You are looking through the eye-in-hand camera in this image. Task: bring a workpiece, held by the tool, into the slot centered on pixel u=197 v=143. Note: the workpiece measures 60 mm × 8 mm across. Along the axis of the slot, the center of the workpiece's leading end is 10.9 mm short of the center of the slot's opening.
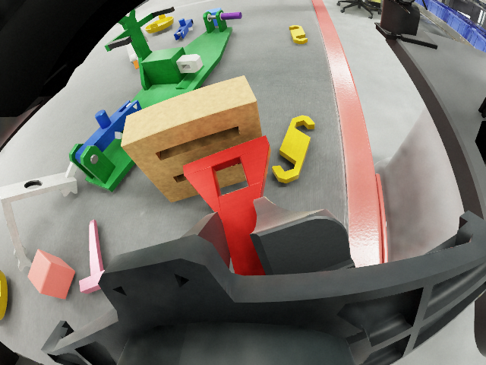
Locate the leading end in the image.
(224, 153)
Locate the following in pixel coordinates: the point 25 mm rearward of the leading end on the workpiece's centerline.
(232, 185)
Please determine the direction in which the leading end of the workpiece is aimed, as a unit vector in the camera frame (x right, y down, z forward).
[-0.25, -0.86, 0.44]
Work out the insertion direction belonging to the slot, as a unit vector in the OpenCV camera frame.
[-0.23, -0.81, 0.54]
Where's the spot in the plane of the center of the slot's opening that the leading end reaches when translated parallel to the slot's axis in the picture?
(221, 141)
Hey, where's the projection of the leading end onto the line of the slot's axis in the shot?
(198, 155)
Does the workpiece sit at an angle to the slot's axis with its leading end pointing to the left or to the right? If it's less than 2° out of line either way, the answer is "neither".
neither
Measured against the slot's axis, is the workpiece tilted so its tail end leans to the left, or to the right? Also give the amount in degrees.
1° right
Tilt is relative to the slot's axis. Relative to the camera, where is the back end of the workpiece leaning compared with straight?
Away from the camera
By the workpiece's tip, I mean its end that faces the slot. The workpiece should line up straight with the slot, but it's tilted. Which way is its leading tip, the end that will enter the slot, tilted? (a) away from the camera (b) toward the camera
b
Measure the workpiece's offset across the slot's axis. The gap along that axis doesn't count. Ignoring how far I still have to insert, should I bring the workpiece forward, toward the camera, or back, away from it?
I should bring it forward.
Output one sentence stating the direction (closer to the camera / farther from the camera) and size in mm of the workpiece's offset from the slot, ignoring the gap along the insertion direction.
The workpiece is 3 mm farther from the camera.
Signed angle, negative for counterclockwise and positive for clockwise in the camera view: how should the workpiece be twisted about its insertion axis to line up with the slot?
6°
